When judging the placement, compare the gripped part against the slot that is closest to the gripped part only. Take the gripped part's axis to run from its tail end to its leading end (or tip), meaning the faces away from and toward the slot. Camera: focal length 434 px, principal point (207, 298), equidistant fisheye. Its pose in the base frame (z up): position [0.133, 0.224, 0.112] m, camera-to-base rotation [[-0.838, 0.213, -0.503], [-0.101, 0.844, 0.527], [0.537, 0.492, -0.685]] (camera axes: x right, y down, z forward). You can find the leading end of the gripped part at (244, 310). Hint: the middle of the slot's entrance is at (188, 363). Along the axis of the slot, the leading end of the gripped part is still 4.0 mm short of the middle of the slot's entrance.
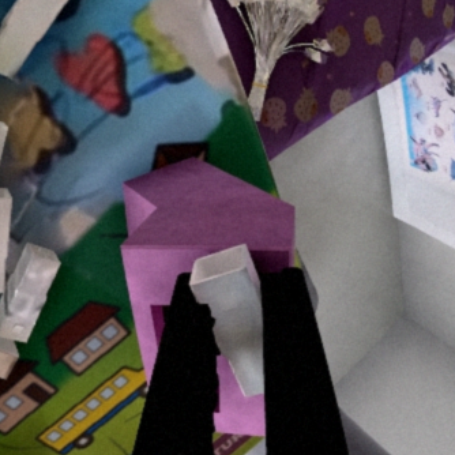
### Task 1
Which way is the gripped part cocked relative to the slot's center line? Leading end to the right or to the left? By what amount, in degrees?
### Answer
8° left
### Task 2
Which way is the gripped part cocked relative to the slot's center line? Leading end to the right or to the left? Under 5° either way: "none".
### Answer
Left
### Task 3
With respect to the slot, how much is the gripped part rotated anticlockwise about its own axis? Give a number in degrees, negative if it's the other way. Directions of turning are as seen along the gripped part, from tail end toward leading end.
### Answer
17
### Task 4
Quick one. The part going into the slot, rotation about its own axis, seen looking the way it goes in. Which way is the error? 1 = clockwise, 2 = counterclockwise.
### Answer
2
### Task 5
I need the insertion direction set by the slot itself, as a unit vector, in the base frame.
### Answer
[-0.71, 0.00, -0.71]
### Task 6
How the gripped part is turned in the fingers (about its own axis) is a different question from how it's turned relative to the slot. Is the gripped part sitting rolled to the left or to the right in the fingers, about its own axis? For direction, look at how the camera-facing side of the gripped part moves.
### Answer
Left
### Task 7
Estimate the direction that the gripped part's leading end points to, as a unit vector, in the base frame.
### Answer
[-0.60, 0.01, -0.80]
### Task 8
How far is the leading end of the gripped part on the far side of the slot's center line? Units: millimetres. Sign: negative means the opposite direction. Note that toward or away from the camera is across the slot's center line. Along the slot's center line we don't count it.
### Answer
-20.5
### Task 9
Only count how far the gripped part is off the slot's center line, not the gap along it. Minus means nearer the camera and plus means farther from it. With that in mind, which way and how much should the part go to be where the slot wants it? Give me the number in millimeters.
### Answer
+20.5 mm
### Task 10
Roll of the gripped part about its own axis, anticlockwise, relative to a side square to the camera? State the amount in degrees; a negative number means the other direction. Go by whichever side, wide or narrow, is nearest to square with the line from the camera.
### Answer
19
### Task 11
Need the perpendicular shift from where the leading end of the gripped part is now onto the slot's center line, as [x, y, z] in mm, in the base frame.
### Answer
[7.3, 19.2, -7.3]
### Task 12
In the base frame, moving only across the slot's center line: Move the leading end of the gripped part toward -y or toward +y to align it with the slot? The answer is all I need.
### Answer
+y
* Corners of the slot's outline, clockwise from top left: (149, 304), (213, 307), (222, 413), (168, 407)
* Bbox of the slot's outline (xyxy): [149, 304, 222, 413]
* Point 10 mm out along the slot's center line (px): (176, 392)
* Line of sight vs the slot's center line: 42°
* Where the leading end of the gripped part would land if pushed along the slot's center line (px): (247, 300)
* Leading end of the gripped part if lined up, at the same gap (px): (183, 374)
